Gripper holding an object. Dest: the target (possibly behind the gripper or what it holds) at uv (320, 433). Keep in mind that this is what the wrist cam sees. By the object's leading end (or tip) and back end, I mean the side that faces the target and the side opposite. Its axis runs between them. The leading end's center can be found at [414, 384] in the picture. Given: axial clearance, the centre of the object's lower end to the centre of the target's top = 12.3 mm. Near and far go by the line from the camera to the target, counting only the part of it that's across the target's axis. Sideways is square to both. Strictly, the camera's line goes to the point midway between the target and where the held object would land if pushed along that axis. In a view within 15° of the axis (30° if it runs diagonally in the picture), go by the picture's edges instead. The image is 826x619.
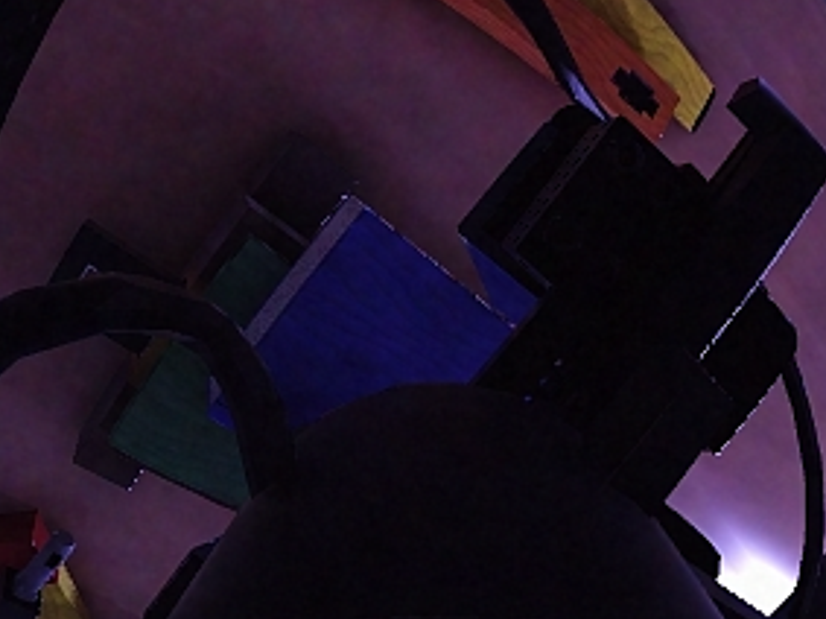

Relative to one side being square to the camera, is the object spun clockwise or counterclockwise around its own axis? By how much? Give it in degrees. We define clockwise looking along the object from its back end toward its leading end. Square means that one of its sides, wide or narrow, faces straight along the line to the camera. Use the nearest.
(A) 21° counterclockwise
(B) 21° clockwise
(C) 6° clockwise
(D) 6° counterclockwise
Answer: A
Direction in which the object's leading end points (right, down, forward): [-0.32, -0.41, 0.86]
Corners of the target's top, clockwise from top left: [249, 234], [508, 417], [374, 565], [105, 445]
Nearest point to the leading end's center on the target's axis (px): [329, 455]

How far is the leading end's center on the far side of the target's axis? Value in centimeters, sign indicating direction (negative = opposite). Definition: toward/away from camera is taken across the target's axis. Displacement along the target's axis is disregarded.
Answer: -0.83

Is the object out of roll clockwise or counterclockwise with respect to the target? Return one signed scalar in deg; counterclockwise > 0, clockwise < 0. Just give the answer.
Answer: 0

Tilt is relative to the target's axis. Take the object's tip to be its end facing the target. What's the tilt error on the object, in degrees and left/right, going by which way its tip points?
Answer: 2° right

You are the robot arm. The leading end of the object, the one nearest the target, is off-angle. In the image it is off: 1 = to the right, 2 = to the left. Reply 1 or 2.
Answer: 1
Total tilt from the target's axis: 2°
